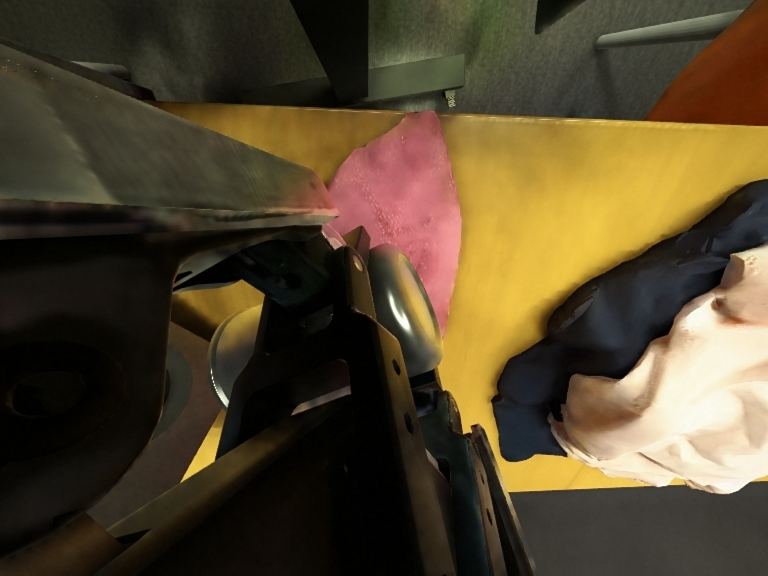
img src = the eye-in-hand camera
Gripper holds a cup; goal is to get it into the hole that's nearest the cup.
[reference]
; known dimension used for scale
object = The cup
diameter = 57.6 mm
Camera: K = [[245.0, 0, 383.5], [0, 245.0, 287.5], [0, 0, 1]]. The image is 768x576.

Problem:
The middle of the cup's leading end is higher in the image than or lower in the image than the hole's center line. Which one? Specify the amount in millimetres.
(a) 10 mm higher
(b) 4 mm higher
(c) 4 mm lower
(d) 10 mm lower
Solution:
b

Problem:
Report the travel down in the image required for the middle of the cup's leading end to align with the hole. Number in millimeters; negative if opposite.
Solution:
4

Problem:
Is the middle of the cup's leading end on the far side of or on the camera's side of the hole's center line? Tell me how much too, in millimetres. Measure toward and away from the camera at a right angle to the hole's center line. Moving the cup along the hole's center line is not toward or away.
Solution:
far side, 27 mm

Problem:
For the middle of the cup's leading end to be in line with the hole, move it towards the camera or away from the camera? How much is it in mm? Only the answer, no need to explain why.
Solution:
towards, 27 mm

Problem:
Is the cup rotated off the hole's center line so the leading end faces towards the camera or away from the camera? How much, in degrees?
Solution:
towards, 9°

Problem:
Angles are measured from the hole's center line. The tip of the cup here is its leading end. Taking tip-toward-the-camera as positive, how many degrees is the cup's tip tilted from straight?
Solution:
9 degrees

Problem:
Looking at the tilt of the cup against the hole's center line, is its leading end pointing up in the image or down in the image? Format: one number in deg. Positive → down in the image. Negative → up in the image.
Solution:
10

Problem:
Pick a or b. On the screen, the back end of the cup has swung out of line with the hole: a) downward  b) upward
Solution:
b
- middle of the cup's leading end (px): (266, 362)
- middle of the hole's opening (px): (128, 392)
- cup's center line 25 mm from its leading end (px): (306, 346)
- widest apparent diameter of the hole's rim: 166 px
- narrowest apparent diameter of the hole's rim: 110 px
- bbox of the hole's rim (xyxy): [34, 337, 192, 458]

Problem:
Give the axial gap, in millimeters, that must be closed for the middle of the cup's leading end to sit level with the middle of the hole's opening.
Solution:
Unclear when looking along the axis: about 68 to 90 mm. A look from the side would help.
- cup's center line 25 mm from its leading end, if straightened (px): (301, 356)
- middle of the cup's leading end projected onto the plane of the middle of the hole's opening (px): (186, 376)
